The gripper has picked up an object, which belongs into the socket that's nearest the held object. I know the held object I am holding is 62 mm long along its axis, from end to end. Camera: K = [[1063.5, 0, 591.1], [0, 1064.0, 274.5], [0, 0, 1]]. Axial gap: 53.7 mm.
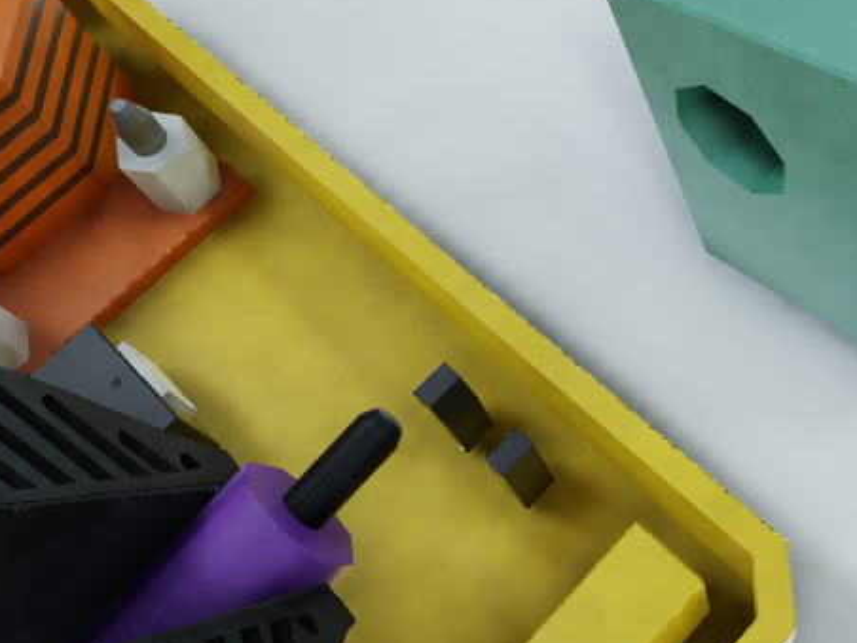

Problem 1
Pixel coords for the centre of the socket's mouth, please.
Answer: (728, 141)

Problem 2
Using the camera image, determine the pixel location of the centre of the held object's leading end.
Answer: (390, 418)

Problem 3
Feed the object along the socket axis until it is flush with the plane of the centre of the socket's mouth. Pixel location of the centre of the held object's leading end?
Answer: (696, 117)

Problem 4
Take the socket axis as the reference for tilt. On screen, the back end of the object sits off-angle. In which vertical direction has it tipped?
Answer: Down

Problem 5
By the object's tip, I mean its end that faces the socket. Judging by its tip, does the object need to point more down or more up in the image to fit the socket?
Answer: down

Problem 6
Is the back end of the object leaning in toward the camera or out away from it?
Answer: away

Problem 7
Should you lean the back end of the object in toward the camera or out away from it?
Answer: toward

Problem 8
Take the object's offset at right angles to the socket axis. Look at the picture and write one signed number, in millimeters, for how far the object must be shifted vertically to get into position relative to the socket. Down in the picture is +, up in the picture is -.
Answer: +5.1 mm

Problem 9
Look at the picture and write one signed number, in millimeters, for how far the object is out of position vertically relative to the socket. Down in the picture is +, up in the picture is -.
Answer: -5.1 mm

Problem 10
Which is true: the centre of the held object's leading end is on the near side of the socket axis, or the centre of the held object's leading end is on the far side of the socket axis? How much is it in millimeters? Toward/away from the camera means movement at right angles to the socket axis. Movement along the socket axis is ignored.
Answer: Far side, 1.9 mm

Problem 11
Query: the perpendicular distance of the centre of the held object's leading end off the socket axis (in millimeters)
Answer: 5.4 mm
